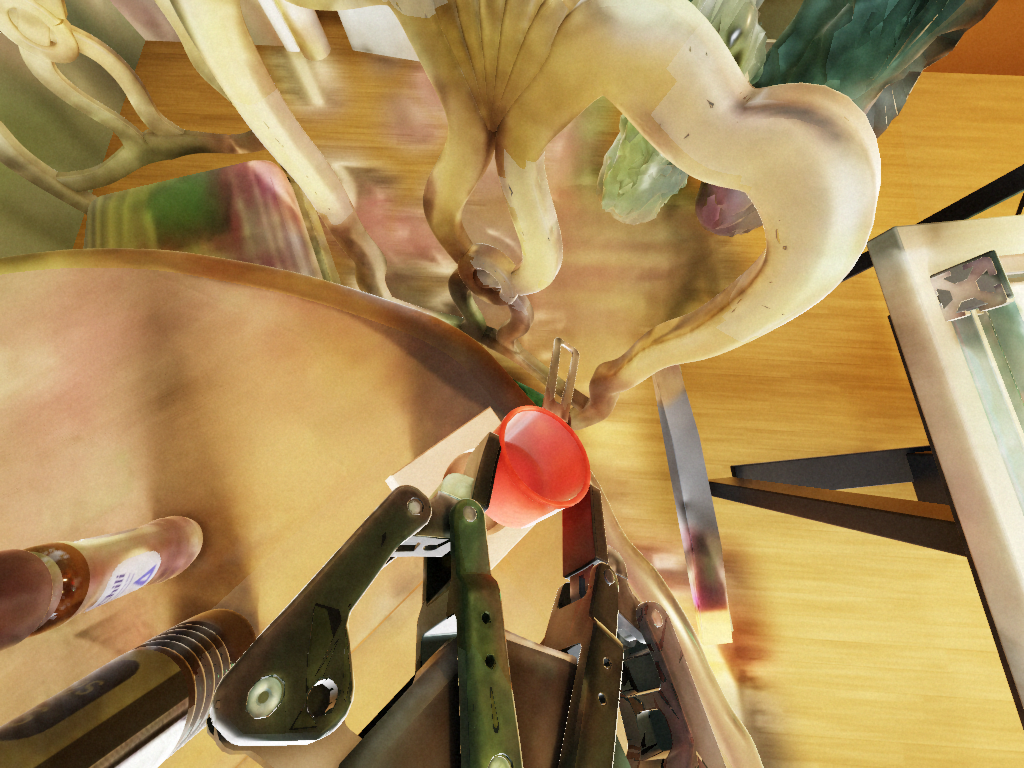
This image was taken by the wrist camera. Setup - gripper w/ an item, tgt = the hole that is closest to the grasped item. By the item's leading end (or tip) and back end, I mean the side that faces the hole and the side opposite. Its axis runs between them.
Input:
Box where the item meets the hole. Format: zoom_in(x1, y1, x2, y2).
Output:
zoom_in(370, 380, 560, 570)
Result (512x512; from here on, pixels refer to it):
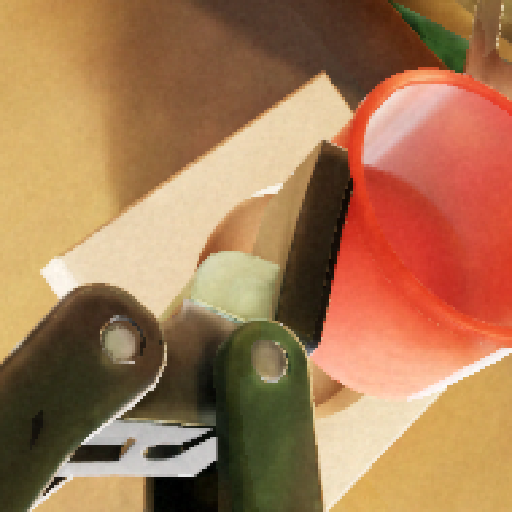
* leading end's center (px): (377, 272)
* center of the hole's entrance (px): (304, 296)
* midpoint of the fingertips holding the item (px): (437, 235)
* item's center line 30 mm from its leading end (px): (462, 206)
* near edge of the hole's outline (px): (191, 316)
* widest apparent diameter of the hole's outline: 238 px
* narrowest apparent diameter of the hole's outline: 215 px
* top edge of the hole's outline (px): (288, 183)
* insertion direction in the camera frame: [-0.40, 0.32, 0.86]
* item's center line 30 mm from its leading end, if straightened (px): (446, 259)
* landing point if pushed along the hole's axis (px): (325, 282)
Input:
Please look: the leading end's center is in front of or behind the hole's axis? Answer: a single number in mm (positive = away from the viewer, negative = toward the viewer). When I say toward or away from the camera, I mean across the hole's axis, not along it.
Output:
+6
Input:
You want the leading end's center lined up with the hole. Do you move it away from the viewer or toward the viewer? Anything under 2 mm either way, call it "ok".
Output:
toward
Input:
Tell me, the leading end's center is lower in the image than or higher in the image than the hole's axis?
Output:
higher
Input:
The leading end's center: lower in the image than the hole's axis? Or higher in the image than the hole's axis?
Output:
higher
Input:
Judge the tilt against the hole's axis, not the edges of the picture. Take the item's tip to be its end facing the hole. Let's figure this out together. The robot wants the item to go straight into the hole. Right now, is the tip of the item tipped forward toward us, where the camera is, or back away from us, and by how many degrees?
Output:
Forward toward us, 12.2 degrees.
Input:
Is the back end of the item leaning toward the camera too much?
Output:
No
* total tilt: 20.4°
